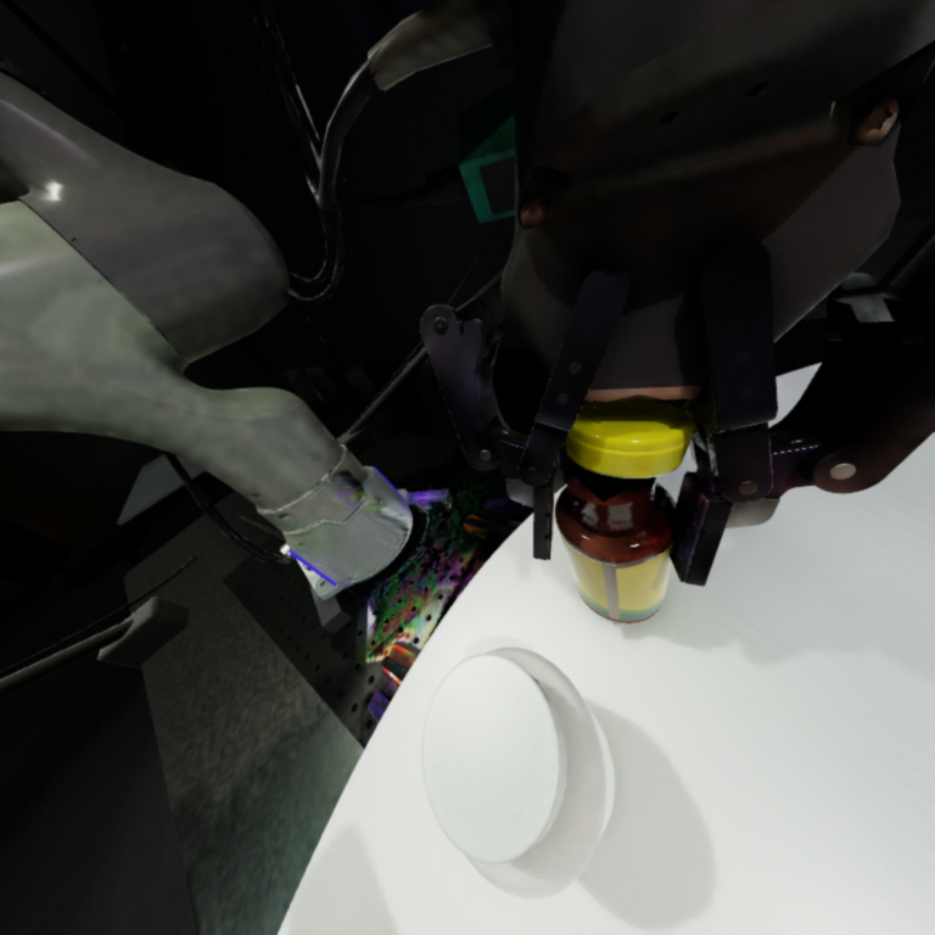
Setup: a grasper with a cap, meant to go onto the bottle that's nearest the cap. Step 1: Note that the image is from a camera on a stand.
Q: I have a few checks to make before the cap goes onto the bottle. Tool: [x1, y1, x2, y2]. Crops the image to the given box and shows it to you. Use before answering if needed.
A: [500, 360, 720, 580]
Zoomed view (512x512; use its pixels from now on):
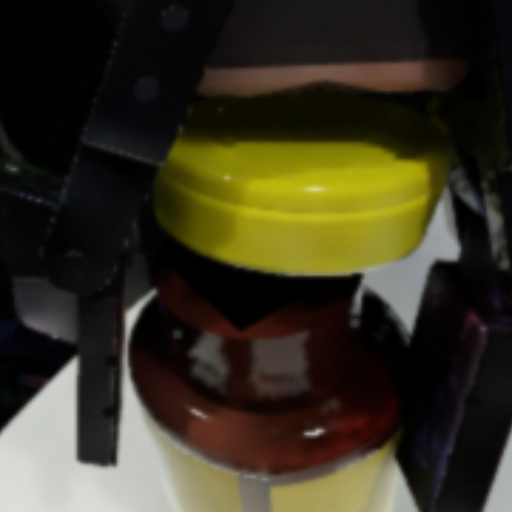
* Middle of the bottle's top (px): (250, 264)
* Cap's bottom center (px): (279, 208)
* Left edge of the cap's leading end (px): (153, 201)
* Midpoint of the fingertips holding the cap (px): (249, 464)
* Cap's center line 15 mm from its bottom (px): (294, 123)
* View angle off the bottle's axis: 43°
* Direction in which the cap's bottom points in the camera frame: [0.14, 0.84, 0.52]
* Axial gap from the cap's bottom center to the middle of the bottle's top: 8.1 mm
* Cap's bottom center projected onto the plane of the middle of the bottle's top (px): (280, 242)
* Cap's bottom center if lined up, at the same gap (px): (247, 231)
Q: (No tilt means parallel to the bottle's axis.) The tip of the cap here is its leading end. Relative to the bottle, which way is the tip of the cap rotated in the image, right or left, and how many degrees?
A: Left, 10 degrees
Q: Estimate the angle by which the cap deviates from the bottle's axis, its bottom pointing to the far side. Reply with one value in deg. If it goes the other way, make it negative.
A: -14
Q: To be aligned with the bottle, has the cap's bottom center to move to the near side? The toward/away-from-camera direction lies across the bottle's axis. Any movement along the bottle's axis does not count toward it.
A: Yes
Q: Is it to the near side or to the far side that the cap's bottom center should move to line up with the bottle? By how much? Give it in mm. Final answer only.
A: Near side, 4.9 mm
